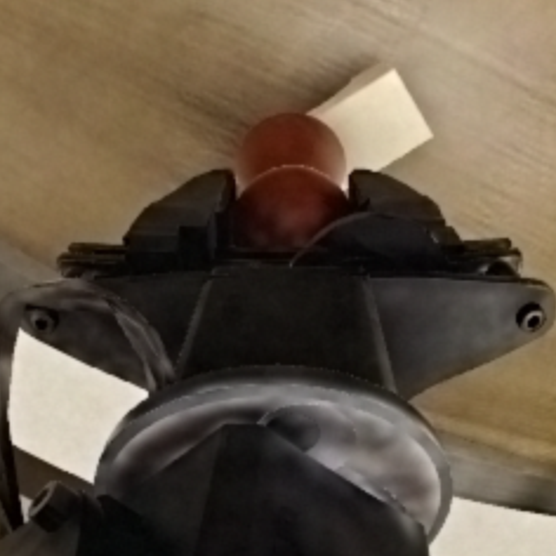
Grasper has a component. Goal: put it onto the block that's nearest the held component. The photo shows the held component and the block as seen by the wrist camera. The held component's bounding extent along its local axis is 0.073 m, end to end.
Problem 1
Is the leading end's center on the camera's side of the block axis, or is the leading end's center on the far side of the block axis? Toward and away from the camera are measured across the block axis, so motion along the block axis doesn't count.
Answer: Far side

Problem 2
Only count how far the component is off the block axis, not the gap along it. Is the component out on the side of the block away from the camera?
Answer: Yes

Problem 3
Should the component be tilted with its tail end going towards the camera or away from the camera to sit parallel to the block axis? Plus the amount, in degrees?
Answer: 0°

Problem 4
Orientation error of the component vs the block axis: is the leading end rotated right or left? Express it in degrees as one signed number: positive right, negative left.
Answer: -1

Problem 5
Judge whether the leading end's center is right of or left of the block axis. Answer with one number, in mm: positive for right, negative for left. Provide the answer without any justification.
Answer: -19

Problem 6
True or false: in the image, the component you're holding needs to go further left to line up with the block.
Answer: False
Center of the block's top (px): (341, 148)
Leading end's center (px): (291, 165)
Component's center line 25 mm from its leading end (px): (291, 188)
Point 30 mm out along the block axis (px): (349, 172)

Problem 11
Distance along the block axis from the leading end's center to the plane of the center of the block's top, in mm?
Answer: Unclear at this size: about 0 to 14 mm. A closer look would help.
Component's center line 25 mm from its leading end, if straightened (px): (290, 188)
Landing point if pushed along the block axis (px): (291, 163)
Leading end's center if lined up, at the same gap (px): (342, 150)
